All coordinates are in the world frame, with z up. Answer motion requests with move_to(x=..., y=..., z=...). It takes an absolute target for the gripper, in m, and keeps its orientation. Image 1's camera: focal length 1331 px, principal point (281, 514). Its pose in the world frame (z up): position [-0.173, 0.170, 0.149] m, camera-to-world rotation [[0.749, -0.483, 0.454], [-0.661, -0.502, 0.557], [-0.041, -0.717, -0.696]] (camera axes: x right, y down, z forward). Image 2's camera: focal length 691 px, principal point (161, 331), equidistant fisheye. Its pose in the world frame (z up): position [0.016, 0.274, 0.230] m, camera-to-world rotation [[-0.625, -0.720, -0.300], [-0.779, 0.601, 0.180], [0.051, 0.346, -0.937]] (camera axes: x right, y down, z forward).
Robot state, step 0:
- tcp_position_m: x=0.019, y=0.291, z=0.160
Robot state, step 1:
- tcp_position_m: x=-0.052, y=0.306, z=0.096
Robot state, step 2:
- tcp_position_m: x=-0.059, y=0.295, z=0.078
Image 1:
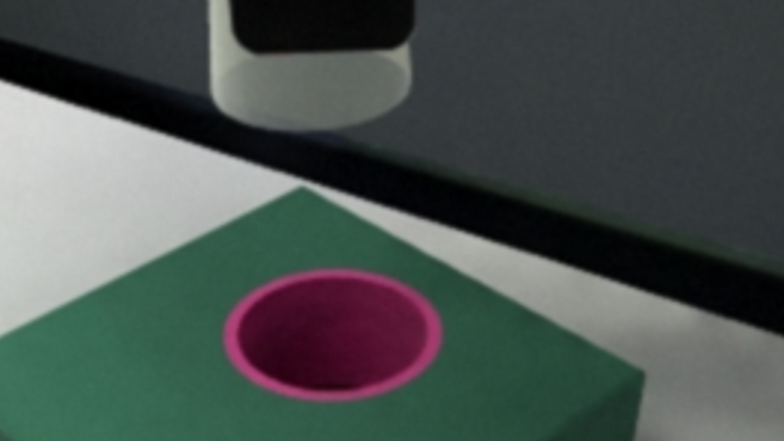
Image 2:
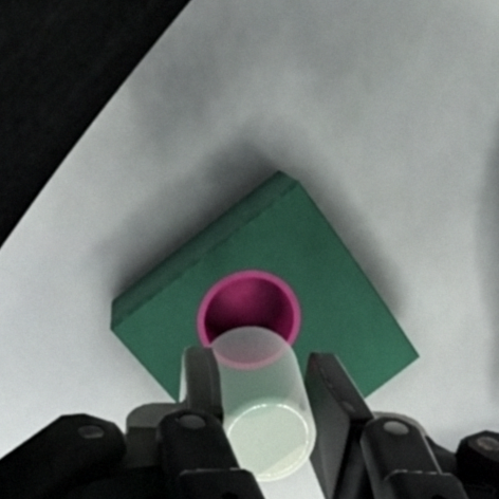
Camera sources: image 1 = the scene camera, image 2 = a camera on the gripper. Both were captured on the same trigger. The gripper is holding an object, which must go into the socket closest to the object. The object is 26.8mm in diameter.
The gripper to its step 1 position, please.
move_to(x=-0.052, y=0.306, z=0.096)
